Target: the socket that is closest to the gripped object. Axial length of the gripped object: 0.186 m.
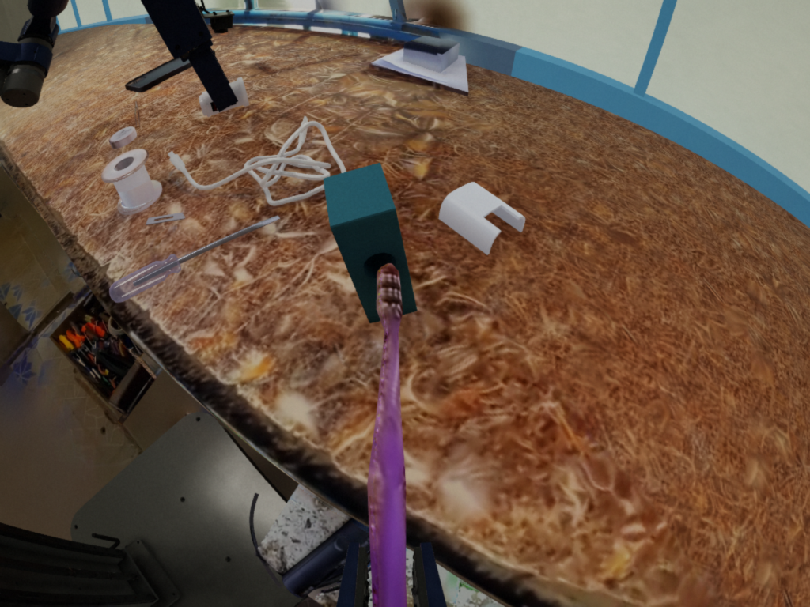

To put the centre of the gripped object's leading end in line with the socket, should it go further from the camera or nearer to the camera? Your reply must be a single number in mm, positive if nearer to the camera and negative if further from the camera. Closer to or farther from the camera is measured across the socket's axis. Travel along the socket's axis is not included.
-1.6
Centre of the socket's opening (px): [378, 265]
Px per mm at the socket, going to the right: 1.9
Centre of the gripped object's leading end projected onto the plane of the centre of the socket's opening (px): [386, 261]
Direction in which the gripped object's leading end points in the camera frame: [-0.02, -0.83, 0.56]
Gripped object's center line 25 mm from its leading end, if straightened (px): [398, 306]
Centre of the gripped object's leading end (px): [388, 267]
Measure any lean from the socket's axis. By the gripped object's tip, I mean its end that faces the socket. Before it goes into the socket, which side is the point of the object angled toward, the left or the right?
It's angled toward the right.
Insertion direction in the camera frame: [-0.23, -0.79, 0.56]
